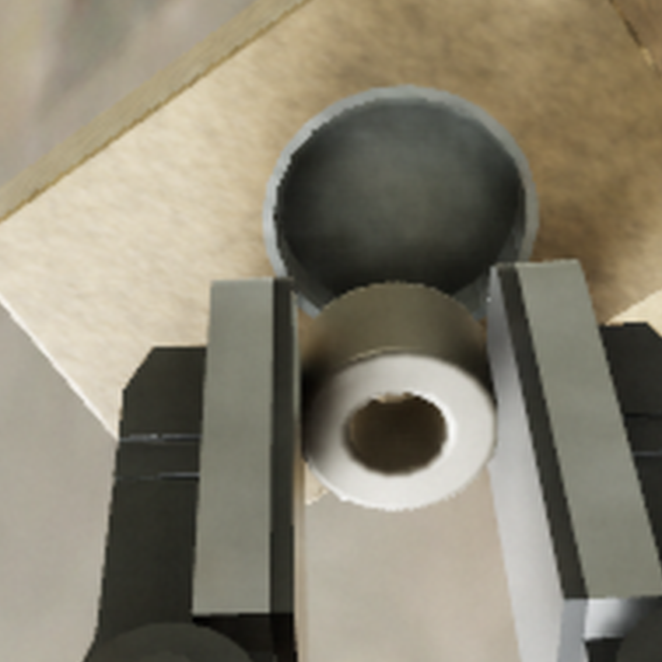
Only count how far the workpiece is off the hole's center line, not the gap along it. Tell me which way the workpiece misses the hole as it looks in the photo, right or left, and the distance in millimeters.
Left, 1.9 millimeters

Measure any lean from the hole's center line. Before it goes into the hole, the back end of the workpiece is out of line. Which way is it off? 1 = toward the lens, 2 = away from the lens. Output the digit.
2

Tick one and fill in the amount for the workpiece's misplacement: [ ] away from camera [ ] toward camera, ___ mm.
Away from camera, 11.9 mm

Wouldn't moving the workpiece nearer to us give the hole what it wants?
Yes
